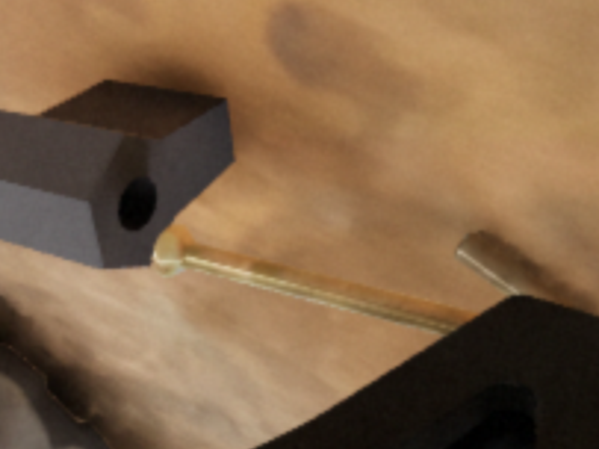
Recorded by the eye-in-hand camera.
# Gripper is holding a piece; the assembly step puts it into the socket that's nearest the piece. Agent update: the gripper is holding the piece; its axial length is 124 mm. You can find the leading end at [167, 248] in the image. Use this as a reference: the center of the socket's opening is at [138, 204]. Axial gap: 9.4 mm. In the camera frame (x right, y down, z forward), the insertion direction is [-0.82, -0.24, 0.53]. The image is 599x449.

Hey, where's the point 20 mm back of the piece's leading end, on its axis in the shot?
[280, 278]
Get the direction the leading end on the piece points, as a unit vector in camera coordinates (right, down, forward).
[-0.84, -0.24, 0.49]
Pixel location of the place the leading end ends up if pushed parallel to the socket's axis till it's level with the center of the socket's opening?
[120, 236]
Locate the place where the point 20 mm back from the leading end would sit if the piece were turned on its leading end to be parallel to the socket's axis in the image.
[278, 278]
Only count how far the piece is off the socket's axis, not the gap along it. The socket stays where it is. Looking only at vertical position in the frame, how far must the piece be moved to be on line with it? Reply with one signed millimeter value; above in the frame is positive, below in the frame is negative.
+5.7 mm
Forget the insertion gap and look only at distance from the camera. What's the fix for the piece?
Move it away from the camera.
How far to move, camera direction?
2.5 mm away from the camera.
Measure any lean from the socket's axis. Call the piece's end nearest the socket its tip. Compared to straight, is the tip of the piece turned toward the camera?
Yes
